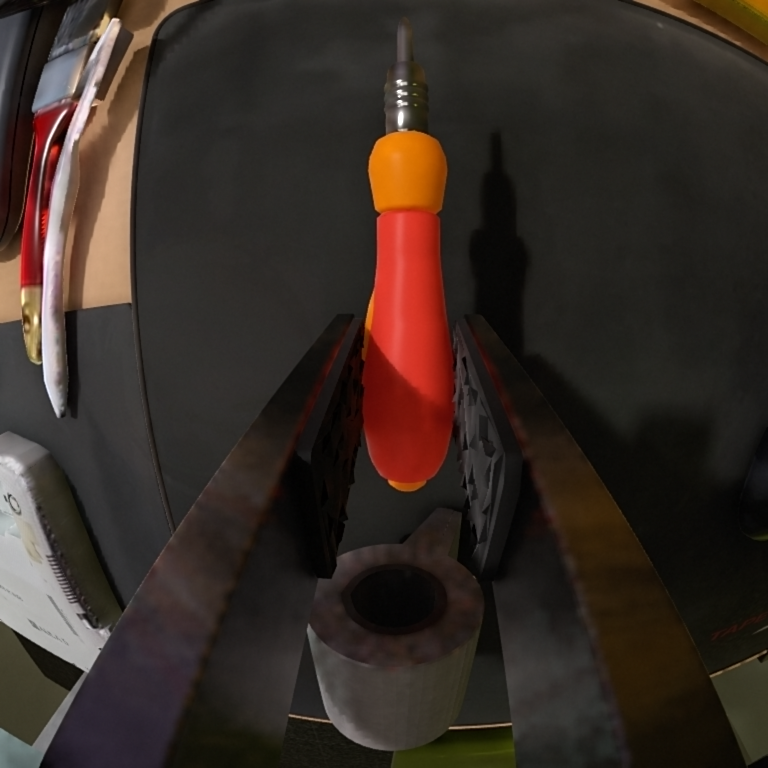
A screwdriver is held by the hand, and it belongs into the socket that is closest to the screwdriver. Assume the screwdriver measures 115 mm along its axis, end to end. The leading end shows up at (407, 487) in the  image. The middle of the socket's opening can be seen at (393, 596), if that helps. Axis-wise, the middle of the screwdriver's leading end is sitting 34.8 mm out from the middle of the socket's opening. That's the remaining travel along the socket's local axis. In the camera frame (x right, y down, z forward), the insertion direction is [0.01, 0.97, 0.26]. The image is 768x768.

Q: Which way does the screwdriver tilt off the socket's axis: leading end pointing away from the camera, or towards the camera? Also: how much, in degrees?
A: Towards, 0.4°
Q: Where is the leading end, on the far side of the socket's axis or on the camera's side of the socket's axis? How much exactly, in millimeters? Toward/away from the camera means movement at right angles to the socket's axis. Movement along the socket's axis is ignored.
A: Far side, 2.8 mm
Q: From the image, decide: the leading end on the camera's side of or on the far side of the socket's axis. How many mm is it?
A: Far side, 2.8 mm
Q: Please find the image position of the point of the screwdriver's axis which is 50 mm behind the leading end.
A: (408, 273)
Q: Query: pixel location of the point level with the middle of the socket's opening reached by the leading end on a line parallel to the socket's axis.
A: (404, 589)
